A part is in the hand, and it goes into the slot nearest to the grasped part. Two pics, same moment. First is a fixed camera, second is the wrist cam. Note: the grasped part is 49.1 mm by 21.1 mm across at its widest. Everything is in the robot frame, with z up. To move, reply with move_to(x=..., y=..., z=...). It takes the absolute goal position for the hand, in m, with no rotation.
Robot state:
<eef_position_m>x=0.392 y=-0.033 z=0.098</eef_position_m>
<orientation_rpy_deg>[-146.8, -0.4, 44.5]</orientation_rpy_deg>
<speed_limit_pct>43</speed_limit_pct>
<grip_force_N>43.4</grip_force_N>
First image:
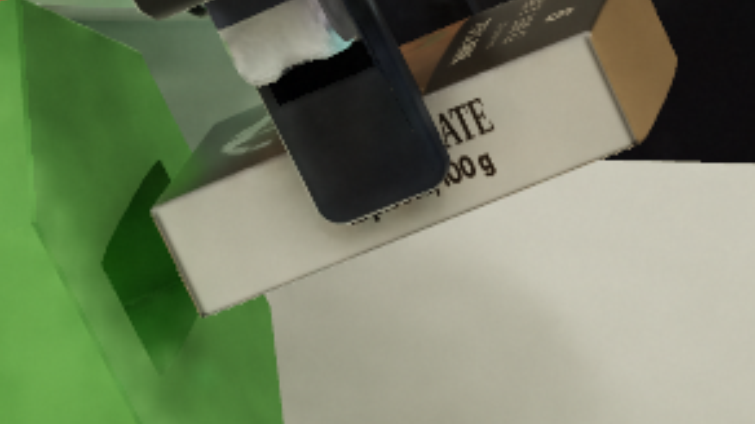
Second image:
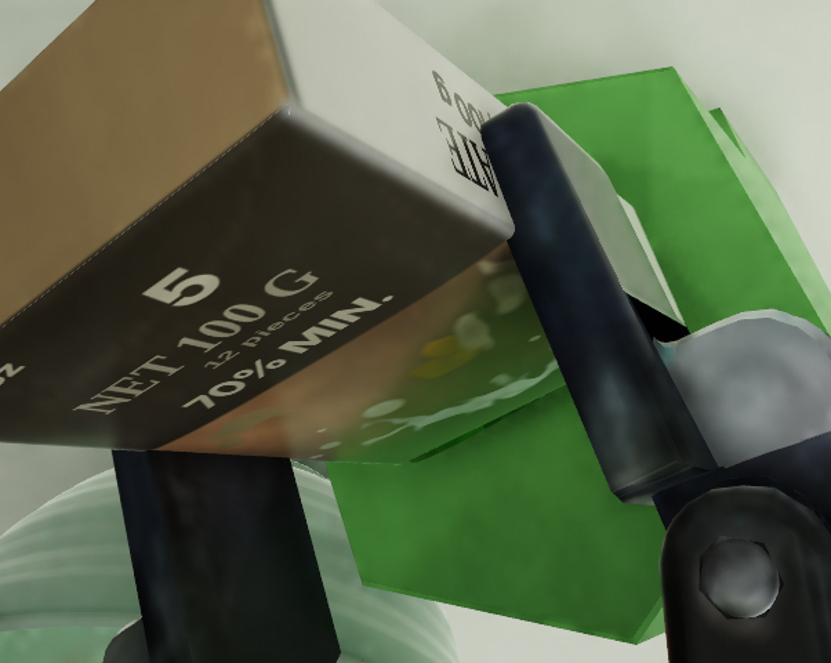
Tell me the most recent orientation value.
[-146.8, -0.4, 44.5]
